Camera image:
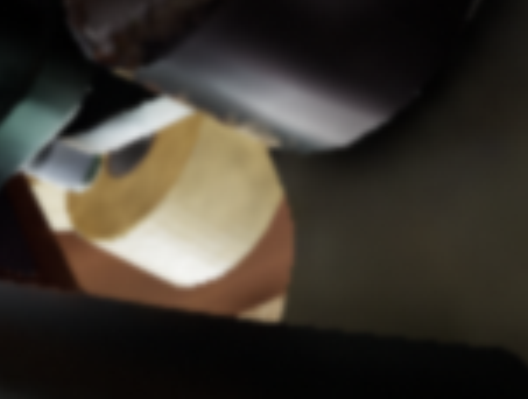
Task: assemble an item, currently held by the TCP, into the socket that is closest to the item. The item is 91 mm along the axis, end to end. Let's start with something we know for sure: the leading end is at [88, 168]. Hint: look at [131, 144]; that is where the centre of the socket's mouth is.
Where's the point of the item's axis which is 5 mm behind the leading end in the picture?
[60, 157]
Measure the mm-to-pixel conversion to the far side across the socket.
3.3
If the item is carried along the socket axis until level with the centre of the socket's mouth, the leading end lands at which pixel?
[140, 197]
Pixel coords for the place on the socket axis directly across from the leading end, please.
[82, 115]
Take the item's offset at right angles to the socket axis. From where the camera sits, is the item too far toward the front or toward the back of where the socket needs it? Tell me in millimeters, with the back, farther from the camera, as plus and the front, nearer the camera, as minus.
-10.2 mm
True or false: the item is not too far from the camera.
True
